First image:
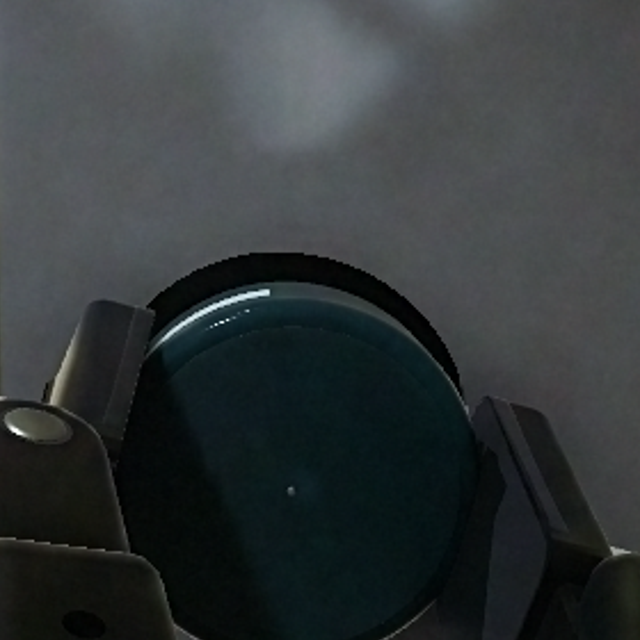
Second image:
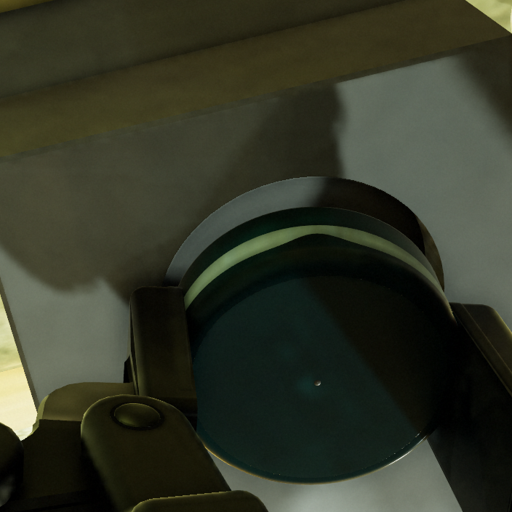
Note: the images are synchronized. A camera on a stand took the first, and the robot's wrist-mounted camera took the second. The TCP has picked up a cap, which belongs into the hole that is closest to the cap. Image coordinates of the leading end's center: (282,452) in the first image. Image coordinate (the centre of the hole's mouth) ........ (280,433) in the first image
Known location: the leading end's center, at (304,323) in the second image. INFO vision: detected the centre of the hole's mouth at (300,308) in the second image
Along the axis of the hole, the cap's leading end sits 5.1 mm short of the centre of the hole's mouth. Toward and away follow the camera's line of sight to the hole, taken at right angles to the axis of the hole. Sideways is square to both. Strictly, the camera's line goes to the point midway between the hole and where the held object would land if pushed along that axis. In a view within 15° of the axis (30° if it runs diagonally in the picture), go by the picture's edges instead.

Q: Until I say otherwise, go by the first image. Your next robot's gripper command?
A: Swing the cap's rear end 6° left and 3° away from the camera, pivoting on its leading end. Then slide it straight in.
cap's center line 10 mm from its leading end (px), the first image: (288,478)
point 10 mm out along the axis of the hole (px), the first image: (275,460)
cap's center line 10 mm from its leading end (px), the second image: (313,363)
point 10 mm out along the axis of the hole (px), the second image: (316,343)
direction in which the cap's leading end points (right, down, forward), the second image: [0.05, -0.51, 0.86]
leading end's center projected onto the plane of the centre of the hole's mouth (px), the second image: (296,306)
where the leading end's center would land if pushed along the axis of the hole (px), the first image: (284,439)
